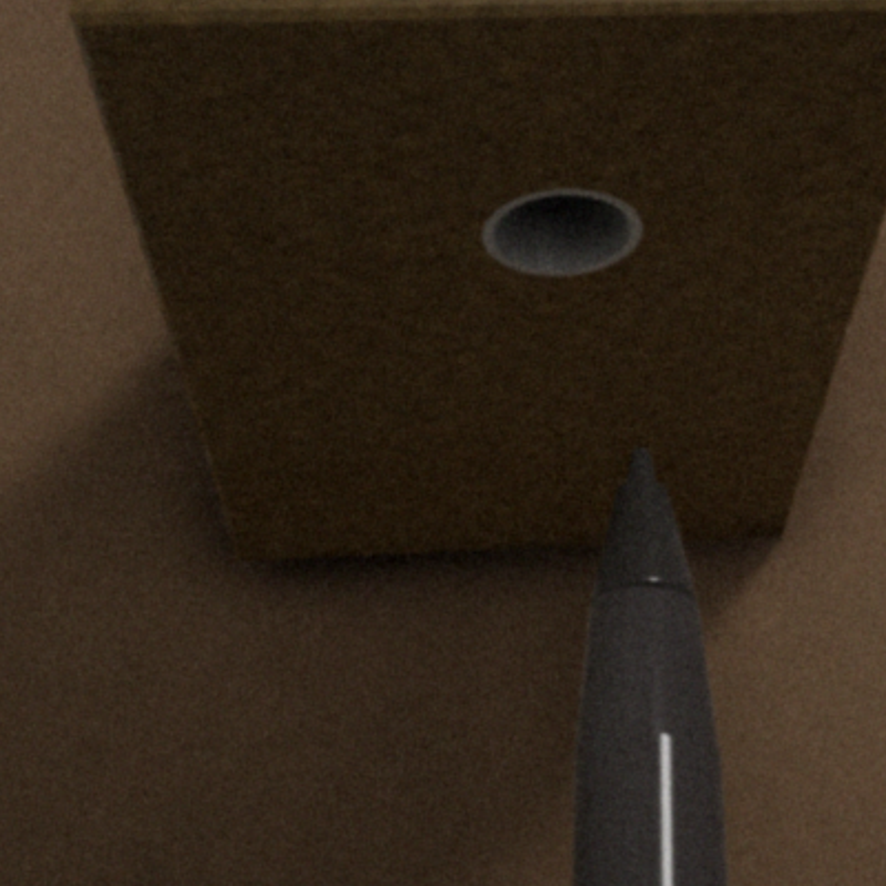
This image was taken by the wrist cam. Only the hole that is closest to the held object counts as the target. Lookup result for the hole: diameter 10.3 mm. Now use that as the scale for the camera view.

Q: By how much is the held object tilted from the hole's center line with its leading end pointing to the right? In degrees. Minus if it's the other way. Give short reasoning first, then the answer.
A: Leading end at (640, 447)
20 mm back along its center line: (646, 730)
If it were straight, that would be at (664, 738)
The difference has a component of 17.5 px to the left
At about 15.9 px/mm, that's 17.5 / 15.9 = 1.1 mm
Its tail end leans asin(1.1 / 20) = 3° that way, so its leading end points to the right
So: 3
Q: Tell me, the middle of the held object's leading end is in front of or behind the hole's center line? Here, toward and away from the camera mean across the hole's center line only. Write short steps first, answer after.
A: Leading end at (640, 447), hole at (562, 234)
Gap along the axis ≈ 16.1 mm
Pushed straight in, it lands at (624, 252)
Its miss has a component of 23.2 px away from the viewer
Scale that way ≈ 7.09 px/mm
Offset = 23.2 / 7.09 = 3.3 mm
So: behind
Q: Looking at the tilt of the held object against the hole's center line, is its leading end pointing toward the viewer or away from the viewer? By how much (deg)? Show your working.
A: If it were straight, the held object would be seen about 65° from end-on
It's seen about 60° from end-on
Its tail end leans 65 - 60 = 5° toward the viewer, so its leading end points away from the viewer
So: 5° away
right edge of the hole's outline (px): (631, 229)
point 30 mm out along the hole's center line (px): (585, 631)
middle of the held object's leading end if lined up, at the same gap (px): (573, 431)
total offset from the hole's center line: 5.6 mm
